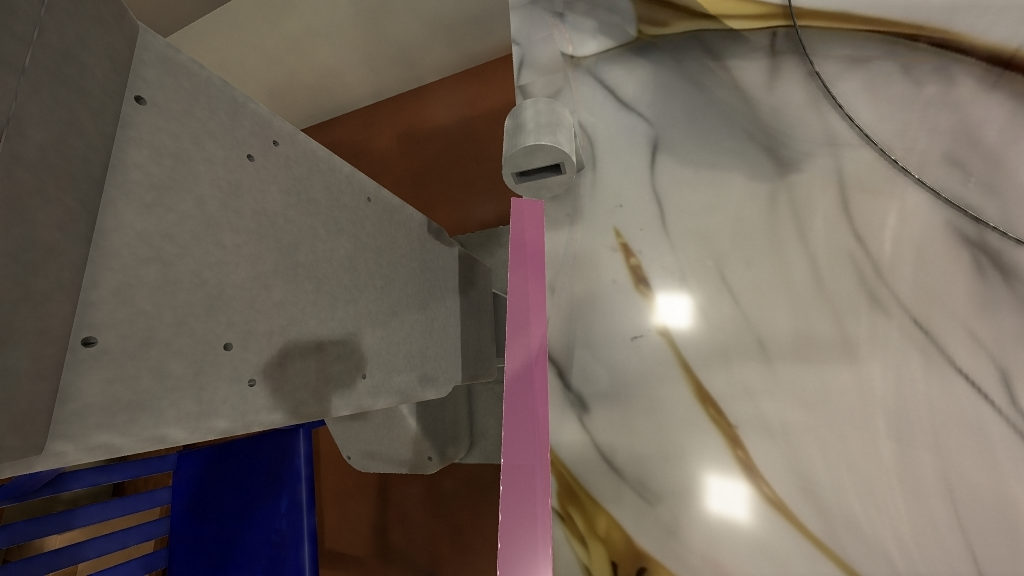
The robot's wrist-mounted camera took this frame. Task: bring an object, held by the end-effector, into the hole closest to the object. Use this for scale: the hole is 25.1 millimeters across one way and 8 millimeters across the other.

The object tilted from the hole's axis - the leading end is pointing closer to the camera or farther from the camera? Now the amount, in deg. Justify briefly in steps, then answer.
Leading end at x=527, y=199
50 mm back along its center line: x=527, y=271
If it were straight, that would be at x=526, y=274
The difference has a component of 2.9 px closer to the camera
At about 0.95 px/mm, that's 2.9 / 0.95 = 3.1 mm
Its back end leans asin(3.1 / 50) = 4° that way, so its leading end points farther from the camera
Final answer: 4 degrees farther
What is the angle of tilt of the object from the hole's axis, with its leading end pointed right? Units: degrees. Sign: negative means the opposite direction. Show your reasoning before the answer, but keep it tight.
Leading end at x=527, y=199
50 mm back along its center line: x=527, y=271
If it were straight, that would be at x=526, y=274
The difference has a component of 0.9 px right
At about 1.94 px/mm, that's 0.9 / 1.94 = 0.5 mm
Its back end leans asin(0.5 / 50) = 1° that way, so its leading end points left
Final answer: -1
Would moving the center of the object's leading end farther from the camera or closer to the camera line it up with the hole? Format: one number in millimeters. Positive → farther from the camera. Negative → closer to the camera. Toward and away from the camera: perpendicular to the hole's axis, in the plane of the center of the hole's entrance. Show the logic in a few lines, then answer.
Leading end at x=527, y=199, hole at x=538, y=173
Gap along the axis ≈ 5.2 mm
Pushed straight in, it lands at x=527, y=192
Its miss has a component of 18.9 px farther from the camera
Scale that way ≈ 1.26 px/mm
Offset = 18.9 / 1.26 = 15.0 mm
Final answer: -15.0
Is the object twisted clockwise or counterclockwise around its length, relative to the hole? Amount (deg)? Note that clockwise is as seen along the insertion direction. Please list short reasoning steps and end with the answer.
Across its leading end, its midline runs from x=511, y=197 to x=543, y=201
Matched to the hole, that would run from x=512, y=202 to x=543, y=196
So it's rolled about 26° clockwise
Final answer: 26 degrees clockwise
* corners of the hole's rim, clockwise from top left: x=514, y=173, x=559, y=163, x=562, y=174, x=519, y=183
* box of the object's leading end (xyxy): [511, 196, 544, 202]
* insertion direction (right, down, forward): [0.03, -0.89, 0.45]
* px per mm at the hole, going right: 1.8
